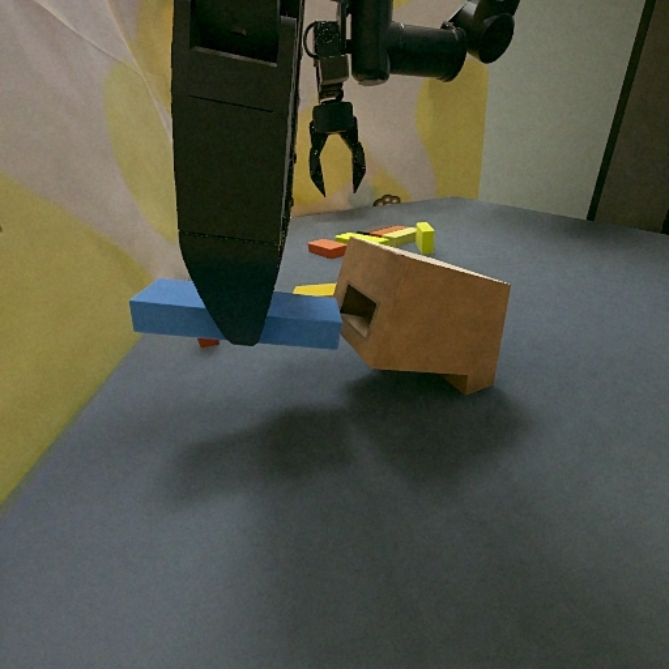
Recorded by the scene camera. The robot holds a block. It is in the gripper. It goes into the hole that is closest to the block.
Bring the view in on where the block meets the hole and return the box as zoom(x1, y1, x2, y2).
zoom(90, 110, 490, 510)
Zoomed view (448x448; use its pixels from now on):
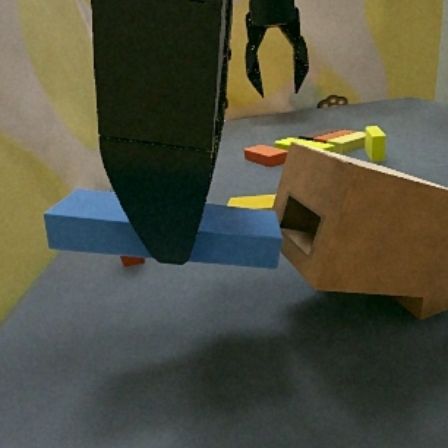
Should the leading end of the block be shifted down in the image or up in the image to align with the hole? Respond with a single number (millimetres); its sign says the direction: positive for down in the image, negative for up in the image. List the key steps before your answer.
Leading end at (276, 238), hole at (298, 223)
Gap along the axis ≈ 6.3 mm
Pushed straight in, it lands at (289, 240)
Its miss has a component of 18.2 px down in the image
Scale that way ≈ 2.38 px/mm
Offset = 18.2 / 2.38 = 7.6 mm
So: -7.6
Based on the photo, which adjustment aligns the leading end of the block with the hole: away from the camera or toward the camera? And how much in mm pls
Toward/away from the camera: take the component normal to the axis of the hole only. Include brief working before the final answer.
Leading end at (276, 238), hole at (298, 223)
Gap along the axis ≈ 6.3 mm
Pushed straight in, it lands at (289, 240)
Its miss has a component of 5.6 px away from the camera
Scale that way ≈ 1.15 px/mm
Offset = 5.6 / 1.15 = 4.9 mm
So: 4.9 mm toward
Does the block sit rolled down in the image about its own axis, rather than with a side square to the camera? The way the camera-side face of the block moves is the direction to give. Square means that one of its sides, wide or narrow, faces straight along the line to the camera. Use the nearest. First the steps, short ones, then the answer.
Across its leading end, its midline runs from (274, 253) to (279, 223)
Square to the camera, that would run from (275, 255) to (278, 221)
So it's rolled about 25° down in the image
So: yes
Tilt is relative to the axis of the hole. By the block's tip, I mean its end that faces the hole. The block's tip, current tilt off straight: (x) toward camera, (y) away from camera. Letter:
x
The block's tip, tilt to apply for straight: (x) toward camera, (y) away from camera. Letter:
y
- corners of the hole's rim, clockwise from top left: (289, 194), (321, 217), (308, 255), (279, 227)
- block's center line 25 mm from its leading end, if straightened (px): (219, 230)
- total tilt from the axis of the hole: 17°
